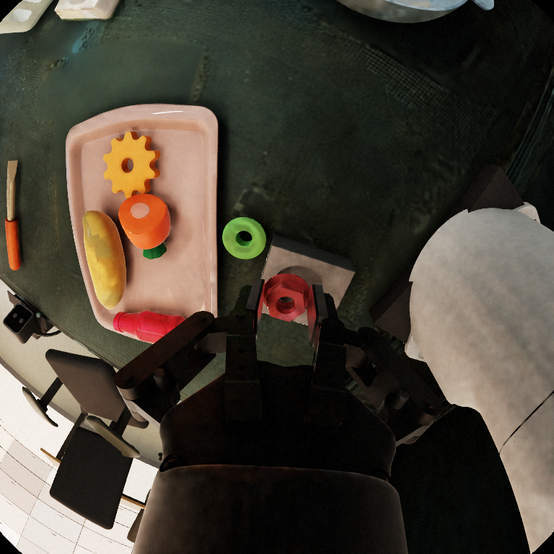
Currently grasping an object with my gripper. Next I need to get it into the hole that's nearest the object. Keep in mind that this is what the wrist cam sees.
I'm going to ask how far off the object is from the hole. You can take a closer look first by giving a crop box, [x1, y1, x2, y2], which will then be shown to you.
[200, 190, 340, 330]
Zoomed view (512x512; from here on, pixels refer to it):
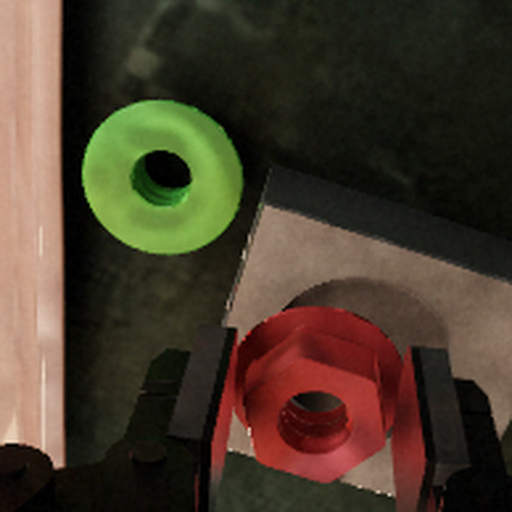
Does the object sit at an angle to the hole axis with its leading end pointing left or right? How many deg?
Left, 1 degree
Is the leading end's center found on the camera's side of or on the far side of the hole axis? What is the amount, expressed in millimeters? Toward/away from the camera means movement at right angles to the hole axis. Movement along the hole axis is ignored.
Camera's side, 5.6 mm
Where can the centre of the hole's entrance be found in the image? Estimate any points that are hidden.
[357, 364]
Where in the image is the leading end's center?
[316, 384]
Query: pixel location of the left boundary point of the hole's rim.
[261, 360]
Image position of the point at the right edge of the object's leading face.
[406, 387]
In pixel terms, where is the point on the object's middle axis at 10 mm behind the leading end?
[315, 413]
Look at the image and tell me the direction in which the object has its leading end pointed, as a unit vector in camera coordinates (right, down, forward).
[0.05, -0.45, 0.89]
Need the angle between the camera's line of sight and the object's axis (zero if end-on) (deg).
31 degrees
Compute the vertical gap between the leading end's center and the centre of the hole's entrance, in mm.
17.6 mm
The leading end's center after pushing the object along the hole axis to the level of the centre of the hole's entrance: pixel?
[320, 339]
